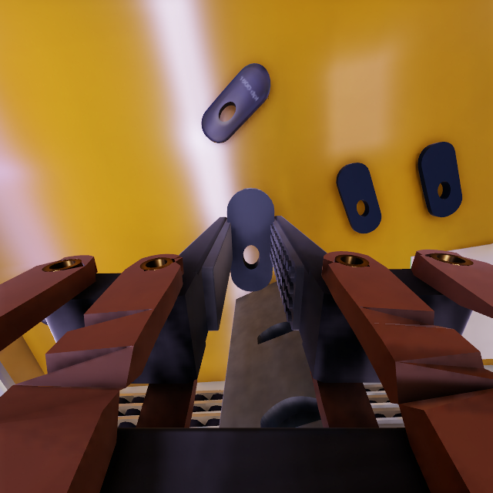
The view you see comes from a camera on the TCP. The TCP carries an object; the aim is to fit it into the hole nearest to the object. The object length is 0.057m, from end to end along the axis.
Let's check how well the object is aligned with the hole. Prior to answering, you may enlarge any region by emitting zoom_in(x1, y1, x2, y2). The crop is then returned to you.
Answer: zoom_in(80, 150, 300, 370)
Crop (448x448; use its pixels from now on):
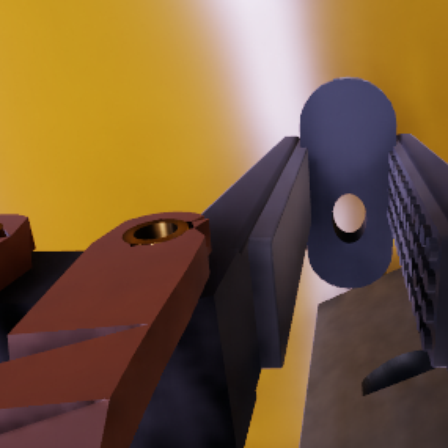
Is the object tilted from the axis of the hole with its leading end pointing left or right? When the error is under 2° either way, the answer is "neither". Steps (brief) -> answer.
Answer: Leading end at (350, 283)
50 mm back along its center line: (347, 107)
If it were straight, that would be at (260, 128)
The difference has a component of 84.1 px right
At about 4.01 px/mm, that's 84.1 / 4.01 = 21.0 mm
Its tail end leans asin(21.0 / 50) = 25° that way, so its leading end points left
Answer: left
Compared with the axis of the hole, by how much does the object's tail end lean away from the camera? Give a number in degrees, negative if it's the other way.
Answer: -10
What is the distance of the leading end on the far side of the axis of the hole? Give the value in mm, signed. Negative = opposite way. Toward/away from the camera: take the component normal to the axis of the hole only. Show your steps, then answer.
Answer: Leading end at (350, 283), hole at (400, 367)
Gap along the axis ≈ 35.7 mm
Pushed straight in, it lands at (402, 372)
Its miss has a component of 4.9 px closer to the camera
Scale that way ≈ 2.25 px/mm
Offset = 4.9 / 2.25 = 2.2 mm
Answer: -2.2
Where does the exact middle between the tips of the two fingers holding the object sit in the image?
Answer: (348, 175)
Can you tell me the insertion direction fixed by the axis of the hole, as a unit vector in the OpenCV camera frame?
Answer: [0.46, 0.84, 0.27]
